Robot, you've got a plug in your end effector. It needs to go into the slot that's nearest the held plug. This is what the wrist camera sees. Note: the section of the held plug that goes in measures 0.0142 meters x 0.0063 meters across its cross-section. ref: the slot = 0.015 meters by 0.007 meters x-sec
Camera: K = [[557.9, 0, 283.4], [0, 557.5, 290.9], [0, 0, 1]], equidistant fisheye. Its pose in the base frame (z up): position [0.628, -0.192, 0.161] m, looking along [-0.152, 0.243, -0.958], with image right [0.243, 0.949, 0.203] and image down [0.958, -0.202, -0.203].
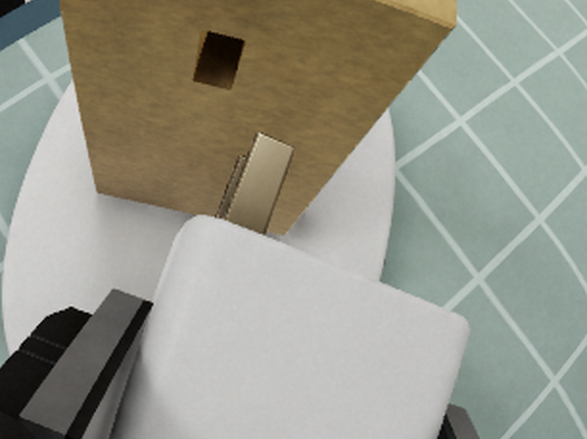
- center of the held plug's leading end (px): (265, 151)
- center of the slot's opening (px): (217, 61)
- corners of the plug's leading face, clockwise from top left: (257, 129), (297, 146), (272, 169), (237, 155)
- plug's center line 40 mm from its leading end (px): (178, 396)
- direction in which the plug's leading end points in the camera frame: [0.32, -0.94, 0.12]
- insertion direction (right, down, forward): [0.16, -0.96, 0.24]
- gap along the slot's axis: 13.1 mm
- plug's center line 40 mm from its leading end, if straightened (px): (215, 408)
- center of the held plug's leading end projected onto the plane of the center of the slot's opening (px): (279, 84)
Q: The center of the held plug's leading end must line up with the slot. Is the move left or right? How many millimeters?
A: left, 10.9 mm
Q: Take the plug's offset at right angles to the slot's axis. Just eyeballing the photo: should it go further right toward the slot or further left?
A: It should go further left.
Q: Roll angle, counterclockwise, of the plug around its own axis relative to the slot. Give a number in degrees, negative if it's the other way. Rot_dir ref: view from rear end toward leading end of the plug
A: -5
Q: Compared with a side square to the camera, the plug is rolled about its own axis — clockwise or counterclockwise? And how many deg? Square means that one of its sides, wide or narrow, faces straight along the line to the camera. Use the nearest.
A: clockwise, 8°
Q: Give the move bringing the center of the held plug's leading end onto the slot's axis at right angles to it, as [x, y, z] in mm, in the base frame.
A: [-4.4, -10.0, 2.2]
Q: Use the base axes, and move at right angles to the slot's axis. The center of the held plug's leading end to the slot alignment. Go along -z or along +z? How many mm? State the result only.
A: +z, 2.2 mm
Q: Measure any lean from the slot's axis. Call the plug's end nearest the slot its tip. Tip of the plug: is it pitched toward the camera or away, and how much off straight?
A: Toward, 8°
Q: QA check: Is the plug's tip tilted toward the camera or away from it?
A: The tip is tilted 8° toward the camera.
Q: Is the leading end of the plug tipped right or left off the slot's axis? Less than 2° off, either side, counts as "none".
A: right
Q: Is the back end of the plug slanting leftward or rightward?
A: It slants leftward.
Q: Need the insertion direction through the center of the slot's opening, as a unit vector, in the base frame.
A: [-0.91, 0.41, 0.00]
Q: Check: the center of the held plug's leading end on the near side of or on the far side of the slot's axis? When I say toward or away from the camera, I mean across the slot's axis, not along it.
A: far side
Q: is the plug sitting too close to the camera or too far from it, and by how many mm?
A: too far from the camera, 2.4 mm
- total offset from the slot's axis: 11.1 mm
